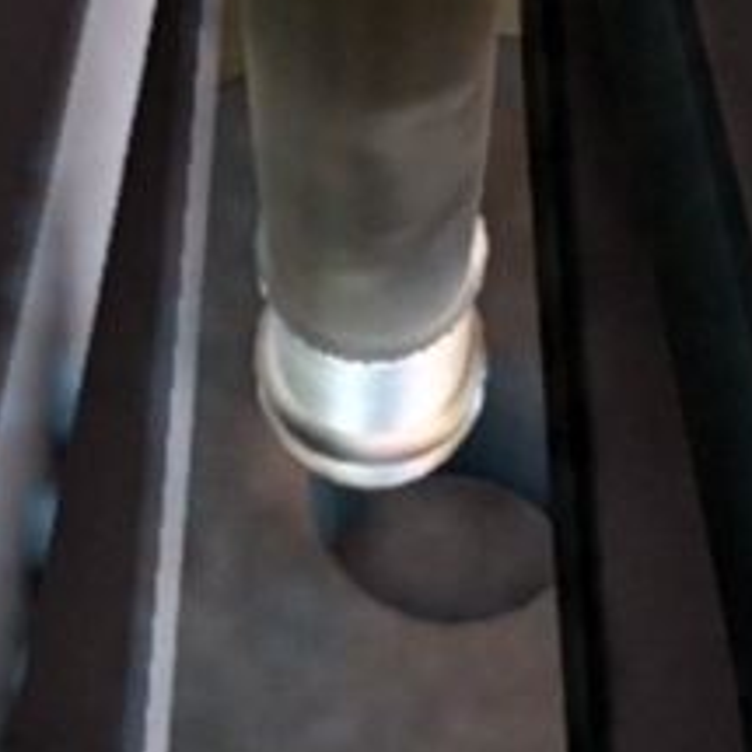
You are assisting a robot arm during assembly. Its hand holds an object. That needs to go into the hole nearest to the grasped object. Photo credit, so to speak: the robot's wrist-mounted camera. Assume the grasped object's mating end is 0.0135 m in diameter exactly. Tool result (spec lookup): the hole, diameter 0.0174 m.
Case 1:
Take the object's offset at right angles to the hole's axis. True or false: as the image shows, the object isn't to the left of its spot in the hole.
False
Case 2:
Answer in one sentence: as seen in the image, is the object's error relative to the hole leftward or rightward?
Its error is leftward.
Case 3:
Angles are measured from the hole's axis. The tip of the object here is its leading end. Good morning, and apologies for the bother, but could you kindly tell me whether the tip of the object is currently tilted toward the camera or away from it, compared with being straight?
Away
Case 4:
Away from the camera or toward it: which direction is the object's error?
Away from the camera.
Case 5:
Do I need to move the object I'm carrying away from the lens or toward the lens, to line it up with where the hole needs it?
I need to move it toward the lens.
